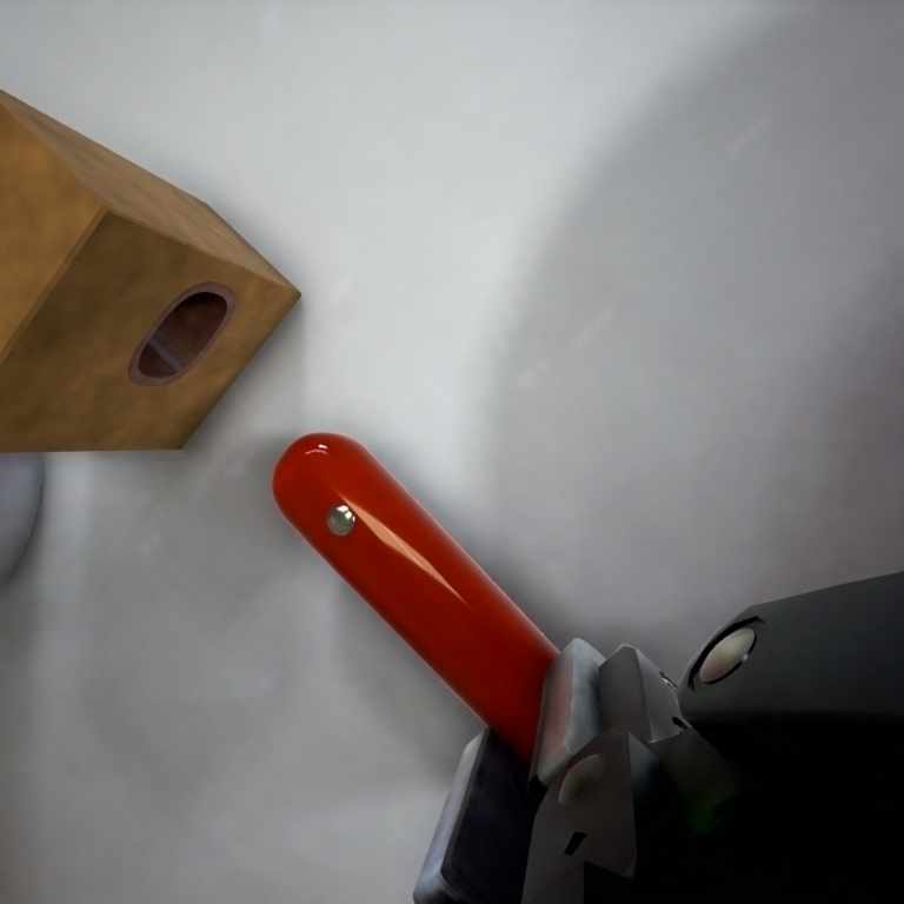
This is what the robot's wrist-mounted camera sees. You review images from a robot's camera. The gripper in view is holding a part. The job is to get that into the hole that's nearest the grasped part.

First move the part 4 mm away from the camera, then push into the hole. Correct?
Not yet. That move goes the wrong way. Move the part 4 mm toward the camera. Then push it straight in.
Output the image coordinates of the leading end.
[292, 448]
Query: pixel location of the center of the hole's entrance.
[184, 336]
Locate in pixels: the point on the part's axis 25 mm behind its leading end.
[391, 551]
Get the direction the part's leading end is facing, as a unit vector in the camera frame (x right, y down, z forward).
[-0.71, -0.68, 0.19]
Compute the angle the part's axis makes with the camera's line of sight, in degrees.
69
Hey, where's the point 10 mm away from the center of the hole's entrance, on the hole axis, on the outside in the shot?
[221, 374]
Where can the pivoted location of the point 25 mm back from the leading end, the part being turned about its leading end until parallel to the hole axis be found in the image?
[393, 550]
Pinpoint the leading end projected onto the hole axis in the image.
[287, 440]
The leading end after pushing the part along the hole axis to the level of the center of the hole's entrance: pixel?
[191, 346]
